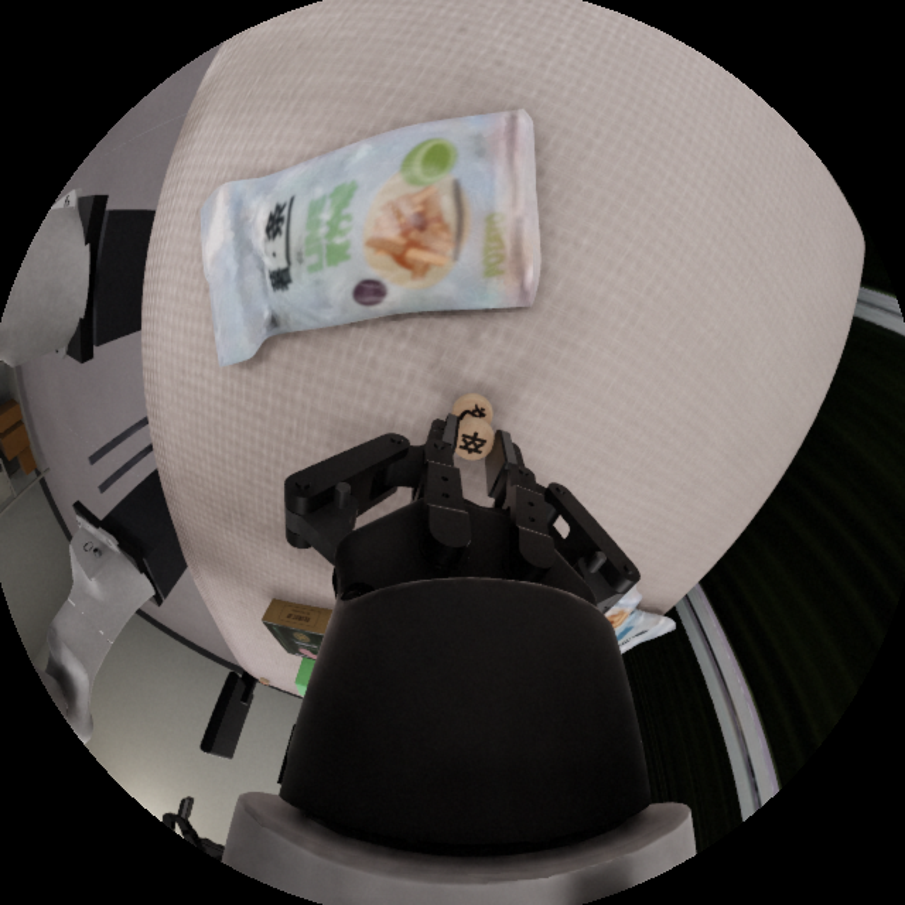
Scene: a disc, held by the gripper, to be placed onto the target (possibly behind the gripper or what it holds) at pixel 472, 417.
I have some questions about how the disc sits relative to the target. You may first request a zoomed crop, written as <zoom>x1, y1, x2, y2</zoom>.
<zoom>390, 340, 540, 490</zoom>
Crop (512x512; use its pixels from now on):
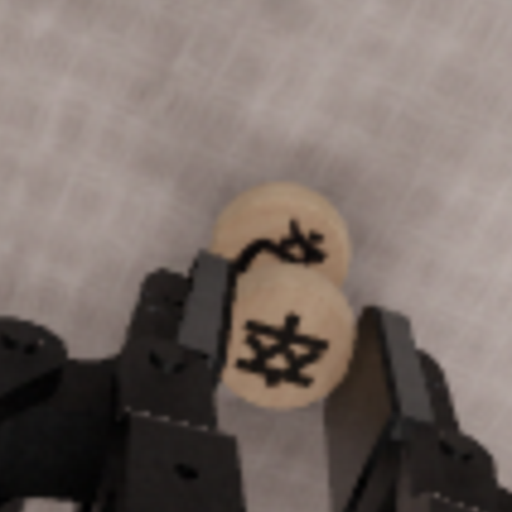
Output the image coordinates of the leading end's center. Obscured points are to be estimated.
(281, 322)
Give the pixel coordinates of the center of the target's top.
(280, 264)
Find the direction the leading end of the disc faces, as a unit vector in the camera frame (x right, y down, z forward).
[0.05, -0.48, 0.88]
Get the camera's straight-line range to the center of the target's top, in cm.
18.9 cm
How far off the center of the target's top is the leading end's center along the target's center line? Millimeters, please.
4 mm
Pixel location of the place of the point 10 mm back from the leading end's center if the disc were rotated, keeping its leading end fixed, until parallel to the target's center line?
(281, 349)
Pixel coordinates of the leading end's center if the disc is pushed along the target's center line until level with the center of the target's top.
(281, 312)
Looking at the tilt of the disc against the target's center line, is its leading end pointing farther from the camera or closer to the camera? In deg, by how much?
1° farther
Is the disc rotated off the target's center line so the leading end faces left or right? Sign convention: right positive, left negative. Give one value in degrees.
0
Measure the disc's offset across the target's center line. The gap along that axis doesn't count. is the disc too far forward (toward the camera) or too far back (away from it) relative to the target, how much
too far back, 9 mm
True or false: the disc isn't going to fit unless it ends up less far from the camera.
True
